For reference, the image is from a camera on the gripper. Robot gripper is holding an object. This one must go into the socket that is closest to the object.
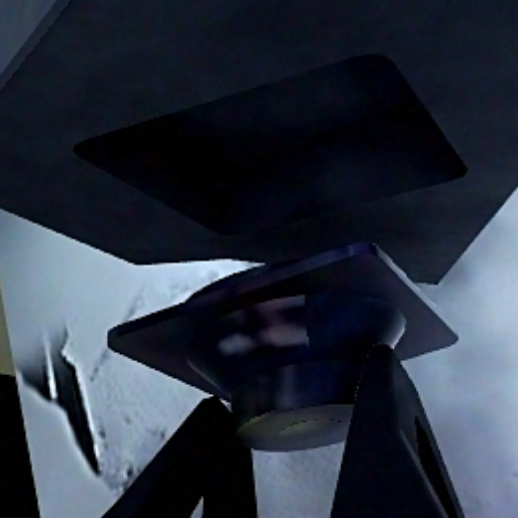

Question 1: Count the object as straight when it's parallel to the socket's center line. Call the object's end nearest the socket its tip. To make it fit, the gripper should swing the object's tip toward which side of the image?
Right
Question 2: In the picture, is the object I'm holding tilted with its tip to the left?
Yes
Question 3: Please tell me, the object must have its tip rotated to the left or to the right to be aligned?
To the right.
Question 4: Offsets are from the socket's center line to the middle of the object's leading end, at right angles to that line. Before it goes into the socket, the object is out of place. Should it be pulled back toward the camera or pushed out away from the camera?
Pulled back
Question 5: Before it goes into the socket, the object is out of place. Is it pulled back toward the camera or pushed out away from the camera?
Pushed out
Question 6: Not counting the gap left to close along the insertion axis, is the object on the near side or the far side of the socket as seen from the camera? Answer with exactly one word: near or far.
far
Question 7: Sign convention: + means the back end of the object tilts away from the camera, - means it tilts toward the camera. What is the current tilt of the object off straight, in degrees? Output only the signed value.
-9
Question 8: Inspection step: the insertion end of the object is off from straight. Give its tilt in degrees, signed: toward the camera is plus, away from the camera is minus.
-9°
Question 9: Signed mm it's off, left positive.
2.4 mm
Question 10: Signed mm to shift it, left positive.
-2.4 mm
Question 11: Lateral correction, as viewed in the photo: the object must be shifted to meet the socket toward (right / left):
Right
